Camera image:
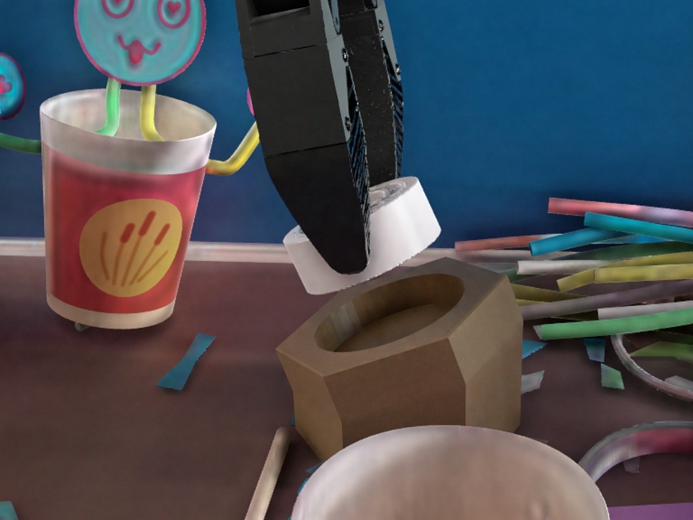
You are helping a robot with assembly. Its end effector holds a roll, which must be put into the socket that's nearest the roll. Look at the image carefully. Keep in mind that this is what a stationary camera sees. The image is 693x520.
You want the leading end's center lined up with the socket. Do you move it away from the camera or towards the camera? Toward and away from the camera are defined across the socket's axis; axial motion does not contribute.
away

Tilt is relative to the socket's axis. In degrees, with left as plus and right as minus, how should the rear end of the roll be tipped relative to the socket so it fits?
-4°

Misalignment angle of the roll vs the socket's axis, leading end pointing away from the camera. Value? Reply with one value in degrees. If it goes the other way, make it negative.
-6

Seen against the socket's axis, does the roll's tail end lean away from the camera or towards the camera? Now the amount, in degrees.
away, 6°

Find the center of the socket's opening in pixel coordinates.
(388, 311)

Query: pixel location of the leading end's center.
(373, 260)

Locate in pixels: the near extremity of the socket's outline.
(399, 339)

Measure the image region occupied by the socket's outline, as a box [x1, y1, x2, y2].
[313, 273, 464, 352]

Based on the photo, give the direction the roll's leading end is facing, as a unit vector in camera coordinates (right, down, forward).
[0.42, 0.89, 0.20]

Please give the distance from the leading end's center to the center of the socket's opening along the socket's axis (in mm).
21.0 mm

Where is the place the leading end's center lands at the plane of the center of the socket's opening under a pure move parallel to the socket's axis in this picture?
(394, 312)

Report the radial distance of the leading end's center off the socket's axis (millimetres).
3.2 mm
